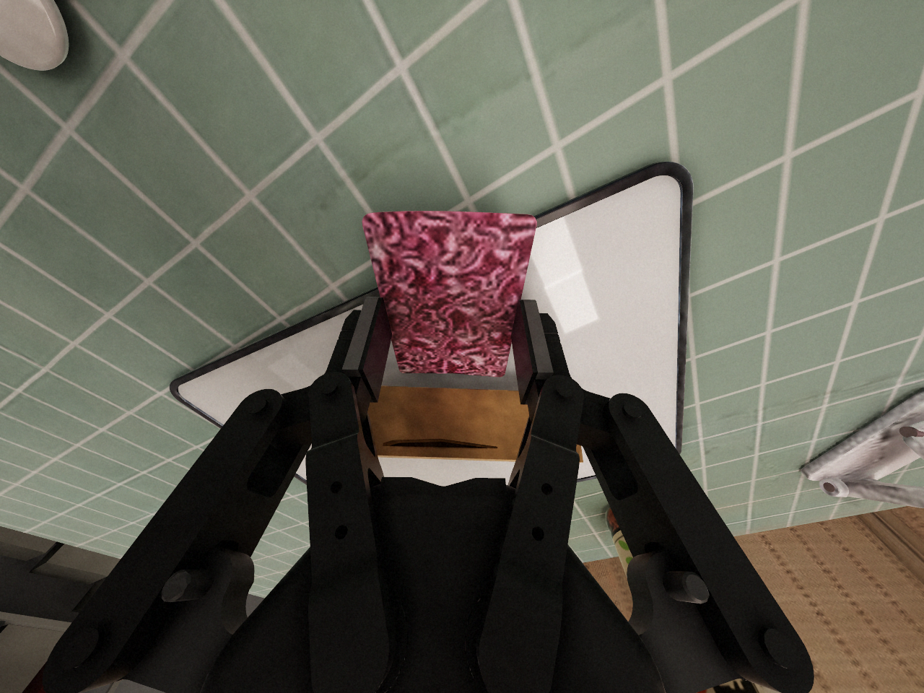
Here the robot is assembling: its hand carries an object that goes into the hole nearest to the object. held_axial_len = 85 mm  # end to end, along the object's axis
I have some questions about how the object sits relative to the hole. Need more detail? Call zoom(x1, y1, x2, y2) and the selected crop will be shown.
zoom(300, 140, 690, 530)
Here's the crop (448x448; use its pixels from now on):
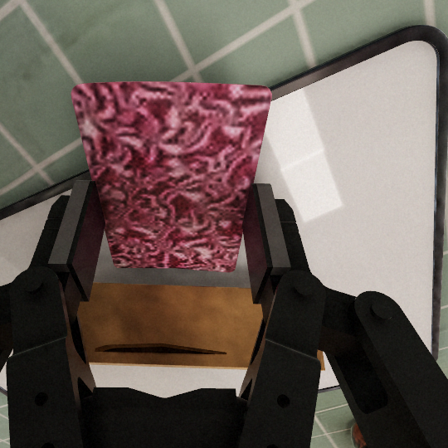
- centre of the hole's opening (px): (161,348)
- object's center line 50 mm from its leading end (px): (173,185)
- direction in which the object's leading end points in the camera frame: [-0.02, 0.67, 0.74]
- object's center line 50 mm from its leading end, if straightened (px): (173,221)
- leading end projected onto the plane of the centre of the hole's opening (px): (174,273)
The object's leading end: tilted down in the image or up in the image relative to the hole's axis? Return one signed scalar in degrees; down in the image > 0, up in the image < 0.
18
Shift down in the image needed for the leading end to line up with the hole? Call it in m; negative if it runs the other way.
0.0346
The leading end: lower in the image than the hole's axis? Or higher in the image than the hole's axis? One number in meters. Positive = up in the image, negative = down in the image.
0.0346
